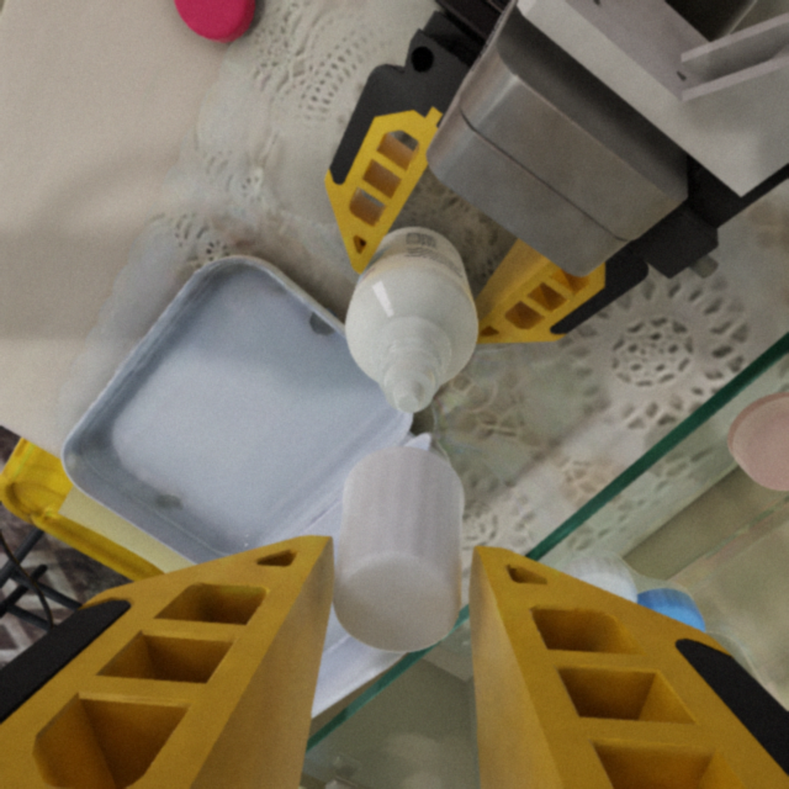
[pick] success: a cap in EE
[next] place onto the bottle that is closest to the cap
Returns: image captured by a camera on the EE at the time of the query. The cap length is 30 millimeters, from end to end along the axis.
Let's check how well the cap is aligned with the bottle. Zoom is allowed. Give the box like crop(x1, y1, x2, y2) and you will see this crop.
crop(270, 320, 580, 630)
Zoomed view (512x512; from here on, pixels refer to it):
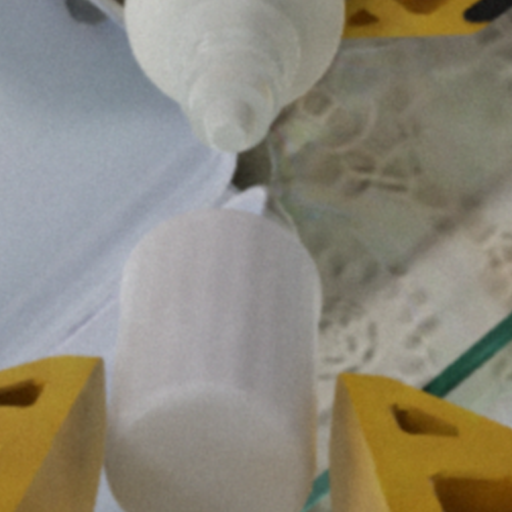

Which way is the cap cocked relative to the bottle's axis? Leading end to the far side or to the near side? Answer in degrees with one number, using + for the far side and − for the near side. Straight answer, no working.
4

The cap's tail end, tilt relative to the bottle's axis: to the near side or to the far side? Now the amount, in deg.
Near side, 4°

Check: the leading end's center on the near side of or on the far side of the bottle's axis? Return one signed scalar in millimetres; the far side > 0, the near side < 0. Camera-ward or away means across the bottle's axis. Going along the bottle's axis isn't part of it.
6

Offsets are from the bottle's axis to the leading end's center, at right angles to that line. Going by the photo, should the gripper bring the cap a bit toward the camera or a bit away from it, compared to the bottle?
A bit toward the camera, 6 mm.

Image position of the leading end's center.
[220, 293]

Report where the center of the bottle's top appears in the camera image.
[229, 137]

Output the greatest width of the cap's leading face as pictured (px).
199 px

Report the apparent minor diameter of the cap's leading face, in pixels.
168 px

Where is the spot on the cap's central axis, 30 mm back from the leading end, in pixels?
[208, 474]

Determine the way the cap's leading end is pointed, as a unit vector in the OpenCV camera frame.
[0.06, -0.39, 0.92]

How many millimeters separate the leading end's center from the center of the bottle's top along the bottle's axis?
30 mm

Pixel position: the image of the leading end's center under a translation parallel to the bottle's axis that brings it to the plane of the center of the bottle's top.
[228, 171]
